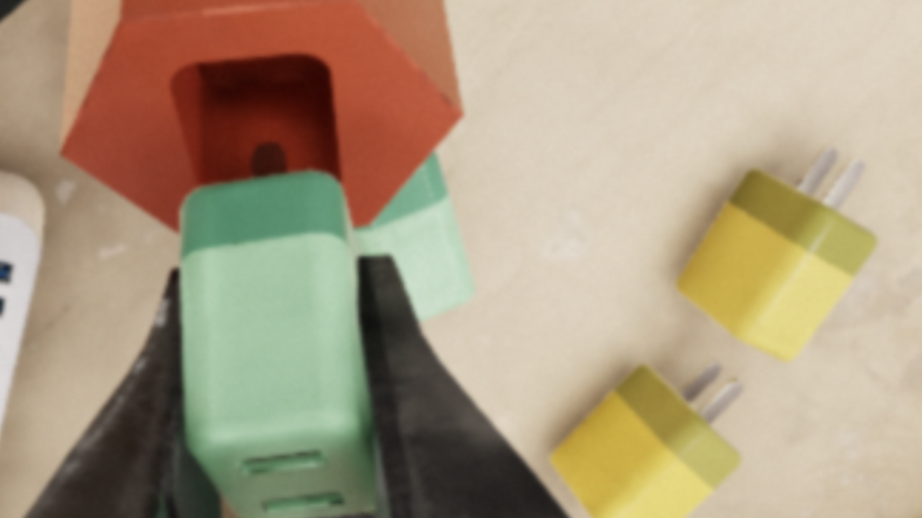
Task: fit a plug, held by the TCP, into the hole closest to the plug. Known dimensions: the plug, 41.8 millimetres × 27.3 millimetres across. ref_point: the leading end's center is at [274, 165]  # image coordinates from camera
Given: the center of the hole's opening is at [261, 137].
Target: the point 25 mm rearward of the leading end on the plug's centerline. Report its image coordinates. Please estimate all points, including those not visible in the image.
[281, 281]
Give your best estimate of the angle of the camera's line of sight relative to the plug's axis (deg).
53
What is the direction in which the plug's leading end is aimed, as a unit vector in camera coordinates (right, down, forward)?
[-0.08, -0.84, 0.53]
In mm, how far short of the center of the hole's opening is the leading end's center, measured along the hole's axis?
3.9 mm
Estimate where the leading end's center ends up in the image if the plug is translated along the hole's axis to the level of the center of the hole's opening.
[274, 148]
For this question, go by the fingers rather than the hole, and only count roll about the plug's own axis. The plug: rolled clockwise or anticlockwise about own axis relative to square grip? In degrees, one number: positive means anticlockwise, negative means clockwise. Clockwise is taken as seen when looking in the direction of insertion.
5
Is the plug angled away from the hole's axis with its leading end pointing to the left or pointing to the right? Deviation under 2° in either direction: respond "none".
none
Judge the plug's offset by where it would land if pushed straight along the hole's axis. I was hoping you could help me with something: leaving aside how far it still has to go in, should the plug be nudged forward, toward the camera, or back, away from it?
forward
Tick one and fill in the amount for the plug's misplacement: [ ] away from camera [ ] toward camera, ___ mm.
Away from camera, 3.4 mm
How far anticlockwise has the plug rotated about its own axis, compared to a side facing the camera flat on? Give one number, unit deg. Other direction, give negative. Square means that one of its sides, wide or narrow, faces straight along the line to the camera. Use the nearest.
9
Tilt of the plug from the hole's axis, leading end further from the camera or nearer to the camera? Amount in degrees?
1° nearer
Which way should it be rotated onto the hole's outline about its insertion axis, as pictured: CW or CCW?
CW
